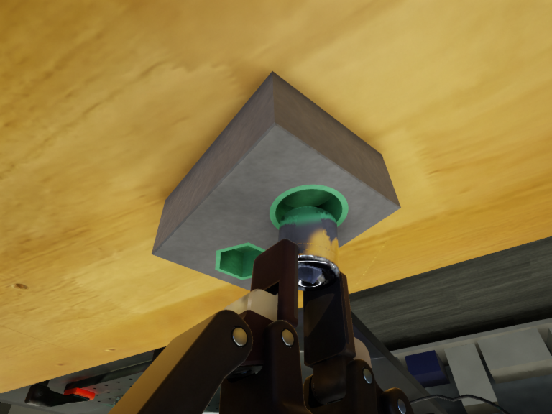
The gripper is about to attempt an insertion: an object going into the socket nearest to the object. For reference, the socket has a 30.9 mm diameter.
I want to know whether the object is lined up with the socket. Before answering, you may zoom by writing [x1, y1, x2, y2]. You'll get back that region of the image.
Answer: [220, 140, 370, 290]
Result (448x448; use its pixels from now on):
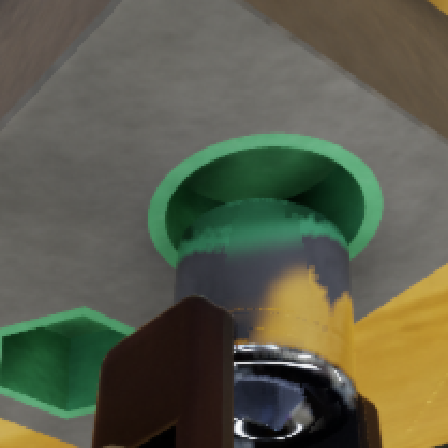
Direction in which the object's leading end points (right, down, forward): [0.08, -0.73, 0.68]
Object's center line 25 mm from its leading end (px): [260, 390]
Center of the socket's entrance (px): [264, 218]
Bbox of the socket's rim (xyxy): [165, 147, 365, 280]
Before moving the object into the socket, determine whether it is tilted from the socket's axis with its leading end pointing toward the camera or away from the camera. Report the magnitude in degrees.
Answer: Away, 1°
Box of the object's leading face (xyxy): [178, 197, 349, 307]
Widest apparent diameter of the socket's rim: 201 px
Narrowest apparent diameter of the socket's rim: 133 px
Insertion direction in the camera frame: [-0.03, -0.73, 0.68]
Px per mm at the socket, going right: 6.5
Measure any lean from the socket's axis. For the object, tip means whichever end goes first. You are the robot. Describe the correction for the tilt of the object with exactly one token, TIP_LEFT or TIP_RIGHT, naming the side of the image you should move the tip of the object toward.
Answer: TIP_LEFT
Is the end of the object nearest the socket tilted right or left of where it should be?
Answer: right
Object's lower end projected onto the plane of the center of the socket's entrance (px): [262, 248]
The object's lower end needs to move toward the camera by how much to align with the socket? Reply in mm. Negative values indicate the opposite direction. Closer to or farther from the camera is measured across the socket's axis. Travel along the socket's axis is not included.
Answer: 7.2
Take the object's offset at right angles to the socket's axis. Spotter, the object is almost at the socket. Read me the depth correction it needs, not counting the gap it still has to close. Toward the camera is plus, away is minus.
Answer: +7.2 mm
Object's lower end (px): [262, 255]
